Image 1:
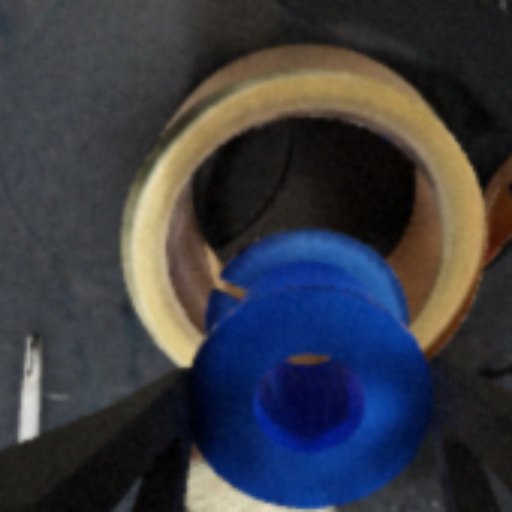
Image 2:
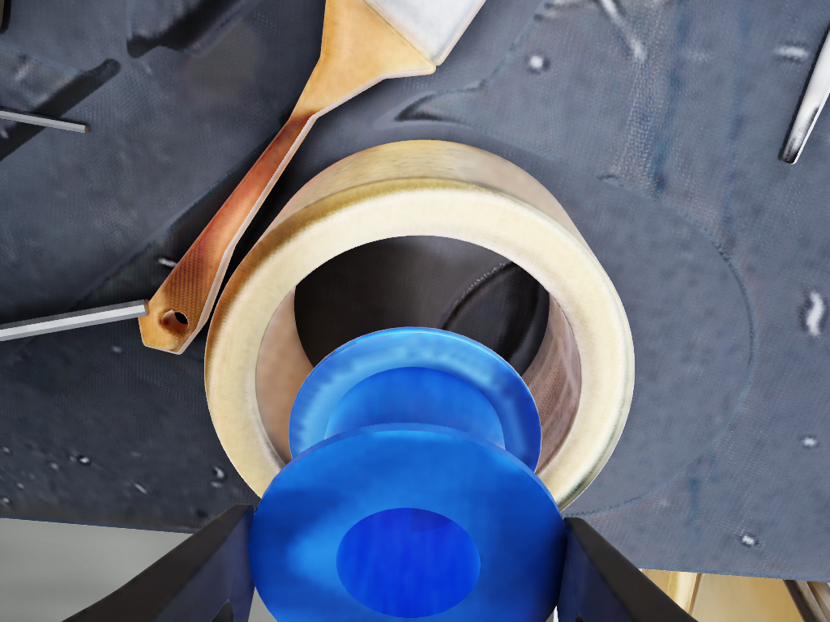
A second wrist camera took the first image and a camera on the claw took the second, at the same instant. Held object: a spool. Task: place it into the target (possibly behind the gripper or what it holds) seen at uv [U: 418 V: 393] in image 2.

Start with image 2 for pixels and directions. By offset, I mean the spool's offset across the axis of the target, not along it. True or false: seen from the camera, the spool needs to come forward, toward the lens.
False
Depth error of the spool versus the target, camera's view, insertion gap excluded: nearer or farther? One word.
nearer
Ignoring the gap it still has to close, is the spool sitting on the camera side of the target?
Yes
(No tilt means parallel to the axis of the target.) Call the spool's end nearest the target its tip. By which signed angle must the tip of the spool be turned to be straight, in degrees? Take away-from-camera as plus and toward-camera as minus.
+2°
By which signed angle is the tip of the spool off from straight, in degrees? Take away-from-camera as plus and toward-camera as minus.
-2°
